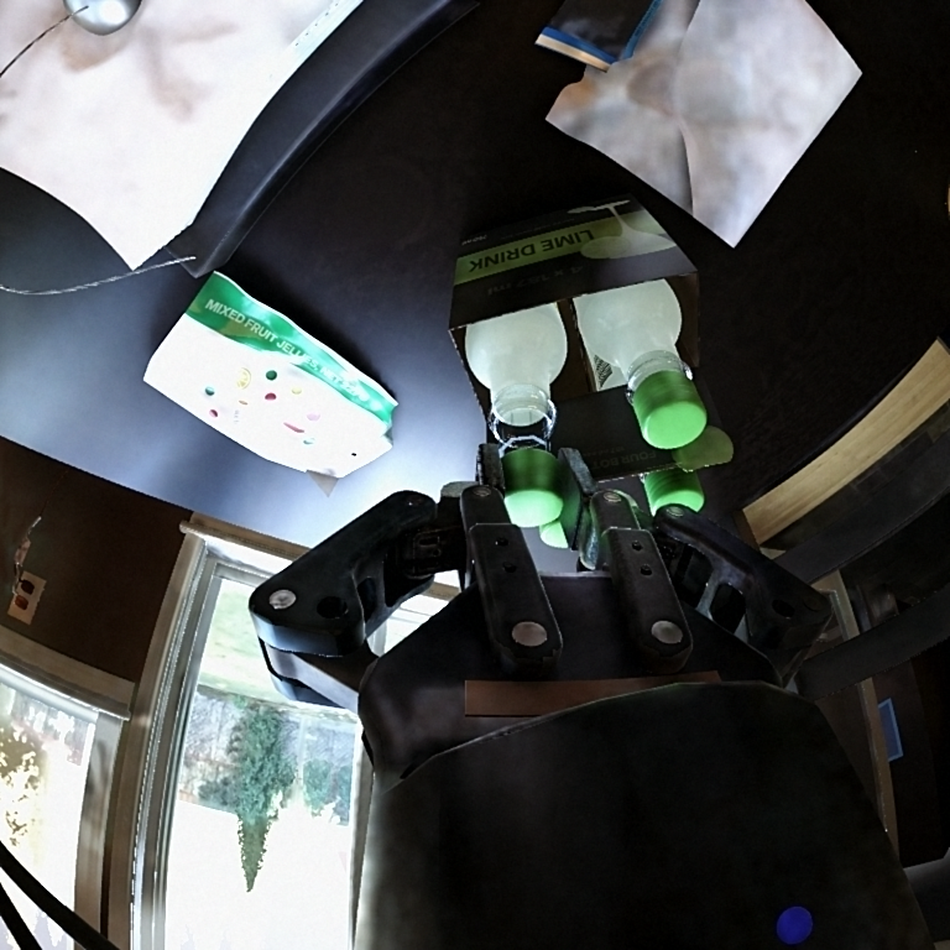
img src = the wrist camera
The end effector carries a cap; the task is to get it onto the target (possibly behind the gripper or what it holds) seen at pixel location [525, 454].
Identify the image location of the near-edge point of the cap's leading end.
(525, 447)

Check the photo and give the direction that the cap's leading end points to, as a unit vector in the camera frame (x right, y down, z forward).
[0.01, -0.79, 0.62]

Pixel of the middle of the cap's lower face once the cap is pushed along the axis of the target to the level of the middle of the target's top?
(526, 458)

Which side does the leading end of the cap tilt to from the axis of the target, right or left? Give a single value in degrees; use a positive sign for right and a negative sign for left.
0

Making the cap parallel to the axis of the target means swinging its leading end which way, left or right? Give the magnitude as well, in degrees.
0°

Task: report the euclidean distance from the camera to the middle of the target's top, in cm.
17.5 cm

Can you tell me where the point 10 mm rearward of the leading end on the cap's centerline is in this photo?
(528, 491)

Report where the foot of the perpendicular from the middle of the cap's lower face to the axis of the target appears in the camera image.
(526, 465)

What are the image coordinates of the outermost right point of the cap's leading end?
(561, 467)

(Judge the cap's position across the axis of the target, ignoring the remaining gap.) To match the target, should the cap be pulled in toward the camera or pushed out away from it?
Pulled in

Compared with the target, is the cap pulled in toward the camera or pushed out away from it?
Pushed out

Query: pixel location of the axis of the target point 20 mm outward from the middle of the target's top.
(528, 497)

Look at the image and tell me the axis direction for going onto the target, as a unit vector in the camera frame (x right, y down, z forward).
[0.01, -0.77, 0.64]

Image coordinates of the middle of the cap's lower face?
(526, 469)
